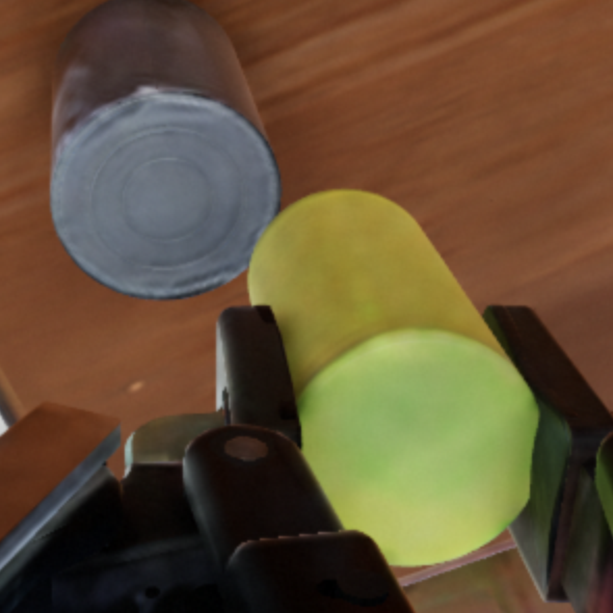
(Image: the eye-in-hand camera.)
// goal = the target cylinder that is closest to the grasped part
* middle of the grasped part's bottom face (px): [340, 276]
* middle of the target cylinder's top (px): [166, 201]
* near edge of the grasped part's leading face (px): [317, 190]
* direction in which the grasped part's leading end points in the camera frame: [0.01, -0.29, 0.96]
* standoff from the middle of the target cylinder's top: 35.7 mm
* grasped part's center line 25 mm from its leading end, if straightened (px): [375, 362]
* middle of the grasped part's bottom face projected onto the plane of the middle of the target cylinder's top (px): [301, 181]

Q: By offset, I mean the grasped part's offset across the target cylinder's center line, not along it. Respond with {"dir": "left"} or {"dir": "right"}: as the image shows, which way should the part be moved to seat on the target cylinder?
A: {"dir": "left"}

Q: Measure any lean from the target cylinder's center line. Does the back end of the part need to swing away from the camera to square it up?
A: Yes
